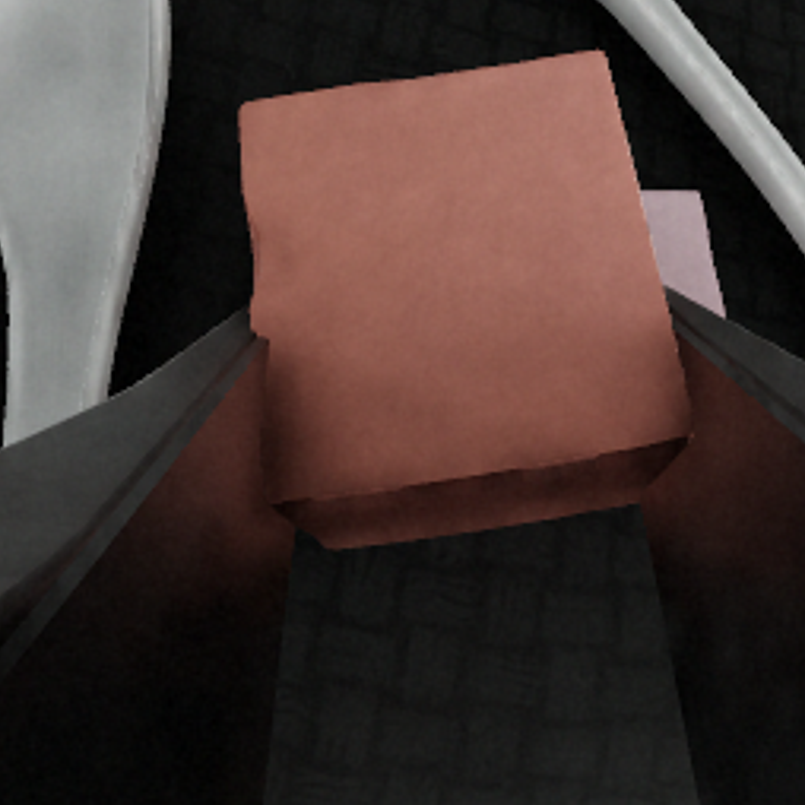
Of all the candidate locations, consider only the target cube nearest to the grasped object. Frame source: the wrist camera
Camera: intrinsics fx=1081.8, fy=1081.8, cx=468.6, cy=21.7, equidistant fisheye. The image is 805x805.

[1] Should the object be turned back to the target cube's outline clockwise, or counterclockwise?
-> clockwise
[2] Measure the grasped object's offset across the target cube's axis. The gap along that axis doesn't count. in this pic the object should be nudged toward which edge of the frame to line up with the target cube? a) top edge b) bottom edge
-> a
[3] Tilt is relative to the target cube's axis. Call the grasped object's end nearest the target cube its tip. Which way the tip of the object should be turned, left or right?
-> It should be turned to the left.
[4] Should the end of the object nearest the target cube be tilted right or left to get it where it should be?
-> left
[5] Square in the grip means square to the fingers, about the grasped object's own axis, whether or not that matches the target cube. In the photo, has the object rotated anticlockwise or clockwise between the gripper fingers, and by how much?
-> It has rotated 7° anticlockwise between the fingers.
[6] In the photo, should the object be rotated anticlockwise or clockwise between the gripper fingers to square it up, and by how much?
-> It should be rotated 7° clockwise between the fingers.
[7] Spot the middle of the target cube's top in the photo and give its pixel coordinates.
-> [609, 305]
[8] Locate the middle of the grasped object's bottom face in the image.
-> [462, 366]
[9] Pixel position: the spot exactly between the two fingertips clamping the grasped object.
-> [458, 314]
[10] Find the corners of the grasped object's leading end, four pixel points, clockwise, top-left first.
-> [294, 235], [583, 192], [650, 501], [326, 551]
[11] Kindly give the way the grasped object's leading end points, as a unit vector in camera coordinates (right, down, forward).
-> [0.03, 0.56, 0.83]
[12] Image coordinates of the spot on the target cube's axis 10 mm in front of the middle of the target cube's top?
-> [645, 278]
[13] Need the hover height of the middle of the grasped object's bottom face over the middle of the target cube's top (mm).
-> 8.8 mm
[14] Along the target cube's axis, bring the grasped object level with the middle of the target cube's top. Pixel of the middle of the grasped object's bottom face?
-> [438, 386]
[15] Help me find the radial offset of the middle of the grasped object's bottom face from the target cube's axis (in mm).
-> 25.5 mm
